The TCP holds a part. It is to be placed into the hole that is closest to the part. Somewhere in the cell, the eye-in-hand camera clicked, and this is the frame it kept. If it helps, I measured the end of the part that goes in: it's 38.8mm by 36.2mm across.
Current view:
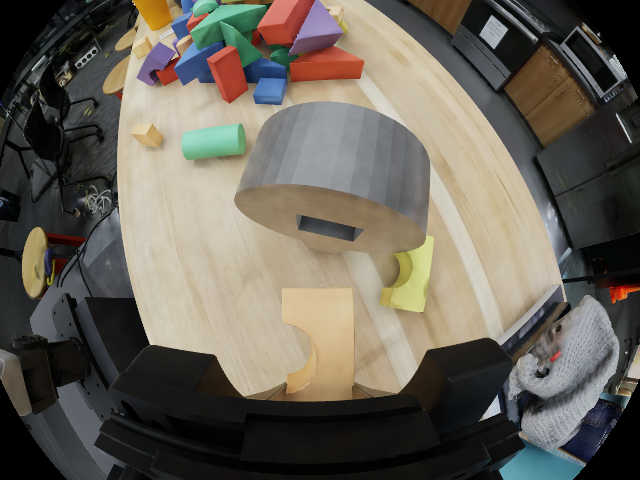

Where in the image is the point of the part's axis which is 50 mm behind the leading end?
[316, 368]

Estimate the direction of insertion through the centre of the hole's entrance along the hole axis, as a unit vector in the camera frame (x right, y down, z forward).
[0.22, -0.96, 0.20]

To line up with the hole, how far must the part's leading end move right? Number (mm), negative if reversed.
-0.3

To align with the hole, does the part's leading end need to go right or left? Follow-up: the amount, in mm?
Left, 0.3 mm

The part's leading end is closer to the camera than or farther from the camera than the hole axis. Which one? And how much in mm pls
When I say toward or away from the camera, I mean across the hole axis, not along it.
Can't tell exactly from this view: probably between 5.0 mm closer and 6.0 mm farther. I'd look again from closer, or from another side.

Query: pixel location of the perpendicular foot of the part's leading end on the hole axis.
[314, 287]

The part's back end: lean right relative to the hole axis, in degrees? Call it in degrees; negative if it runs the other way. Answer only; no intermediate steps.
13

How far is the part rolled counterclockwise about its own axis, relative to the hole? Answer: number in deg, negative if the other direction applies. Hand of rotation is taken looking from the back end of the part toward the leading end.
-4

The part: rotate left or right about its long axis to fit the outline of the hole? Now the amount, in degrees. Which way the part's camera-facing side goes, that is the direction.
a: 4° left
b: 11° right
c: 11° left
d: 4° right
a

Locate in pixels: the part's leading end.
[315, 288]

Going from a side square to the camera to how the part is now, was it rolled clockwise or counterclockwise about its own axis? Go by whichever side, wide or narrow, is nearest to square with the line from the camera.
Clockwise

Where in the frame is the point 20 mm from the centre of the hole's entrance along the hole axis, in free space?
[320, 260]

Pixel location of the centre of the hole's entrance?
[327, 229]

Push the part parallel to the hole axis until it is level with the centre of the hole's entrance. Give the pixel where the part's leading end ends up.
[328, 229]

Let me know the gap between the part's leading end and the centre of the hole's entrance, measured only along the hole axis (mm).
37.0 mm

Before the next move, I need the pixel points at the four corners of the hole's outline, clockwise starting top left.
[295, 213], [364, 229], [353, 242], [298, 229]

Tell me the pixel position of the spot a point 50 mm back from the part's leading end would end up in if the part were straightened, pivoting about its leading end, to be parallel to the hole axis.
[297, 366]

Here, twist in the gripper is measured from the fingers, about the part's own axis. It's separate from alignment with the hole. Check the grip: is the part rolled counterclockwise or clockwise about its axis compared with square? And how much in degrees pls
Clockwise, 6°

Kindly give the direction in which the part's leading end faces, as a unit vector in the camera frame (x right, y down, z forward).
[-0.02, -0.98, 0.21]

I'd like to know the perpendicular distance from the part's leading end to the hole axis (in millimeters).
0.5 mm
